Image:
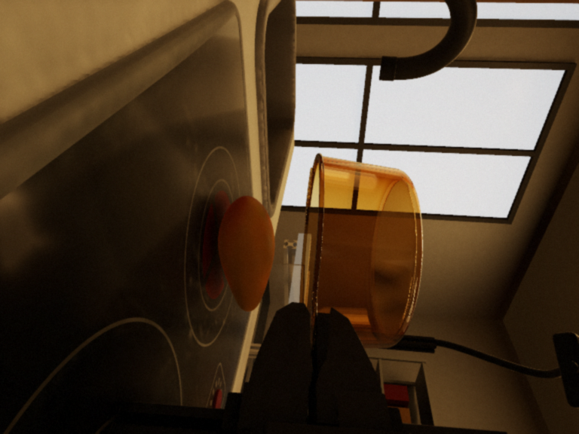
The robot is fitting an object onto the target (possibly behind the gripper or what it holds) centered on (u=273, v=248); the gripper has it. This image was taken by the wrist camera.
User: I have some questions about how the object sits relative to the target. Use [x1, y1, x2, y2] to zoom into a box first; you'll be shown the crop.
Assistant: [170, 120, 470, 420]
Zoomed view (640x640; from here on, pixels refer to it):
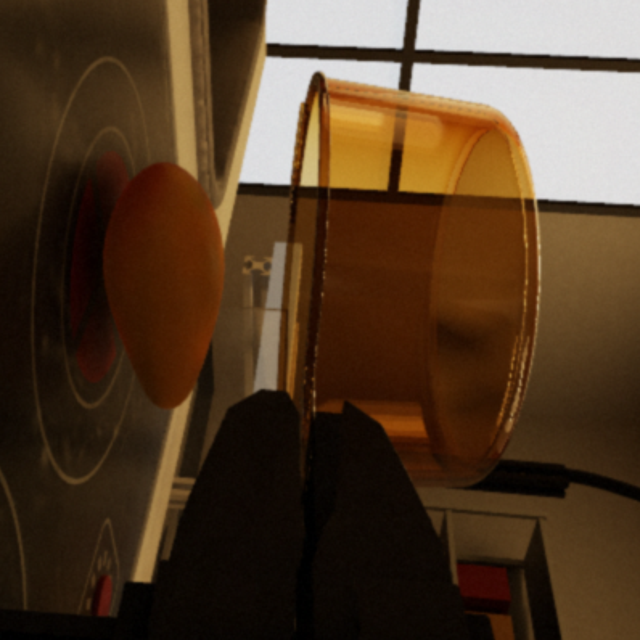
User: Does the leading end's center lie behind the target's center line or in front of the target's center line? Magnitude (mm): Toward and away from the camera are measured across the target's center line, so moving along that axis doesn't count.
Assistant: Unclear from this view: probably between 16.0 mm in front and 4.0 mm in front. I'd look again from closer, or from another side.
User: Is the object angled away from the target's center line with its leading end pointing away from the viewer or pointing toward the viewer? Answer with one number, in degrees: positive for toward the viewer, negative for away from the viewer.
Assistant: +6
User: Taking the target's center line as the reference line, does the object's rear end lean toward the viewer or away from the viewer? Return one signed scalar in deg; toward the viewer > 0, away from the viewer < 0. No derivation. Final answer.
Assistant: -6
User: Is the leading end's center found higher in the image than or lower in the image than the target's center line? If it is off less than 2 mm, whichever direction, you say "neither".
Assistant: neither
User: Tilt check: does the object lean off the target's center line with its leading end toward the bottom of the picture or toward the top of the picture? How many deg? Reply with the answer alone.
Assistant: Up, 1°
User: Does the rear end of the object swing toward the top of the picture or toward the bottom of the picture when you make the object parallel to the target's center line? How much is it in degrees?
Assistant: Up, 1°
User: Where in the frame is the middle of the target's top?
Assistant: [222, 274]
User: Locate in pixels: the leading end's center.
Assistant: [294, 277]
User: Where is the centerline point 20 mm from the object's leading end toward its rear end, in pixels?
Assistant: [390, 285]
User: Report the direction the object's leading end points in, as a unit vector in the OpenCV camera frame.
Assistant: [-1.00, -0.09, -0.01]
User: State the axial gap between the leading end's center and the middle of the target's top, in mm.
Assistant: 15.9 mm
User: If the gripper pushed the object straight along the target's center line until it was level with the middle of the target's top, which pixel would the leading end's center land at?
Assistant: [218, 272]
